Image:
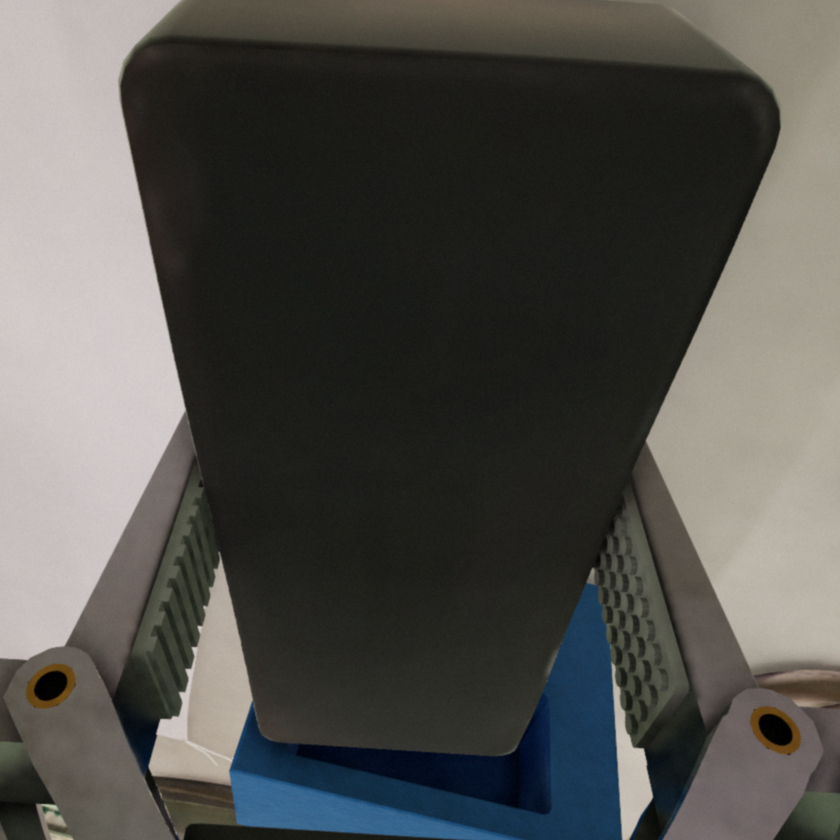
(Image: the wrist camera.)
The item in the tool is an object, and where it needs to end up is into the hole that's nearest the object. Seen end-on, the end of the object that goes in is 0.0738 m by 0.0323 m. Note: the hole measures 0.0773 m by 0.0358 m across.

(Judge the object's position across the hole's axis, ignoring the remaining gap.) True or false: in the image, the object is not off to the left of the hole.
False
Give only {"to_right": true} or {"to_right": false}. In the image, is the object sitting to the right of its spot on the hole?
{"to_right": false}
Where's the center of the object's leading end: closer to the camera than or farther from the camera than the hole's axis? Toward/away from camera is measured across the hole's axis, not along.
Farther
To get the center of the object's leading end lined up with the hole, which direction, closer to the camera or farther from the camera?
Closer
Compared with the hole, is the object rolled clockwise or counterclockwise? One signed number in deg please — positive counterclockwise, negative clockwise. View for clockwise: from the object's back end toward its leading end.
8
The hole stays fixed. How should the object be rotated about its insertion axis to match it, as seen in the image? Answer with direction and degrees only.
clockwise 8 degrees
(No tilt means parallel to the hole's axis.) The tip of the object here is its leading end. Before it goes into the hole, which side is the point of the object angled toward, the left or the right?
It's angled toward the right.
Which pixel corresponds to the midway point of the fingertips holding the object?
(410, 426)
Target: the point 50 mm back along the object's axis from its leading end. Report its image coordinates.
(397, 609)
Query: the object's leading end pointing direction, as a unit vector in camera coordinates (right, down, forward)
[-0.03, 0.73, 0.69]
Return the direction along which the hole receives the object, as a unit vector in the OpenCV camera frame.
[-0.10, 0.71, 0.70]
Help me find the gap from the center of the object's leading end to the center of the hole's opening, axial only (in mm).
4 mm
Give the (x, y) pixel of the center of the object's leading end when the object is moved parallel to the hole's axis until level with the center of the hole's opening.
(387, 703)
